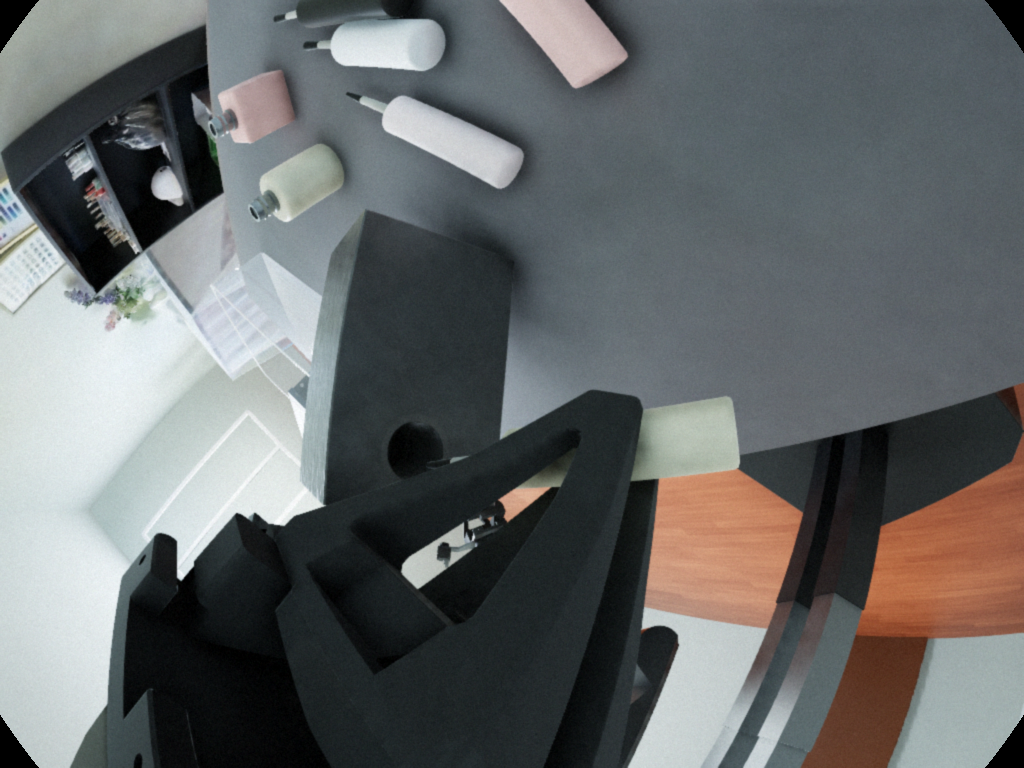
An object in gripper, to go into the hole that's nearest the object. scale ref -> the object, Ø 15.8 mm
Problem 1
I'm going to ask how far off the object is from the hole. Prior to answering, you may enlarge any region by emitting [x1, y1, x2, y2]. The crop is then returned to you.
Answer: [270, 290, 630, 650]
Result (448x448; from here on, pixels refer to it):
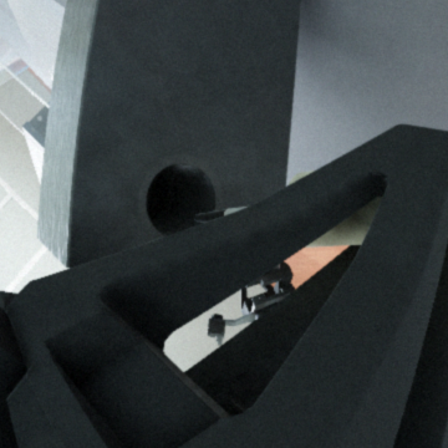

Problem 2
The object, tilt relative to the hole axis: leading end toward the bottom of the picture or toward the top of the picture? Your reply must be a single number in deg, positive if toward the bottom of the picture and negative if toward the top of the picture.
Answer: 12

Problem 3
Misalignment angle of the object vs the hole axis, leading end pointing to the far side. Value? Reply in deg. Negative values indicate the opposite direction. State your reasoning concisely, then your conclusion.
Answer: Leading end at (196, 218)
30 mm back along its center line: (301, 210)
If it were straight, that would be at (264, 234)
The difference has a component of 38.2 px to the far side
At about 4.0 px/mm, that's 38.2 / 4.0 = 9.6 mm
Its back end leans asin(9.6 / 30) = 19° that way, so its leading end points to the near side
=> -19

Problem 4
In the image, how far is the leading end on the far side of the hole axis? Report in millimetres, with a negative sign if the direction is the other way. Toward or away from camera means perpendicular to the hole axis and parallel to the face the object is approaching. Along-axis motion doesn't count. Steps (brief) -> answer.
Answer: Leading end at (196, 218), hole at (182, 201)
Gap along the axis ≈ 17.5 mm
Pushed straight in, it lands at (168, 210)
Its miss has a component of 11.4 px to the near side
Scale that way ≈ 3.32 px/mm
Offset = 11.4 / 3.32 = 3.4 mm
=> -3.4

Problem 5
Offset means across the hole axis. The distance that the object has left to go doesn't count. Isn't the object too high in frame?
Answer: No

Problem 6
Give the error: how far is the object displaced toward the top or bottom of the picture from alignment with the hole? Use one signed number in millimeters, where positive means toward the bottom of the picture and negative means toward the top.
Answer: +3.3 mm
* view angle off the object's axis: 47°
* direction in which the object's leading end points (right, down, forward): [-0.85, 0.17, 0.50]
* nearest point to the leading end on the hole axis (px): (211, 207)
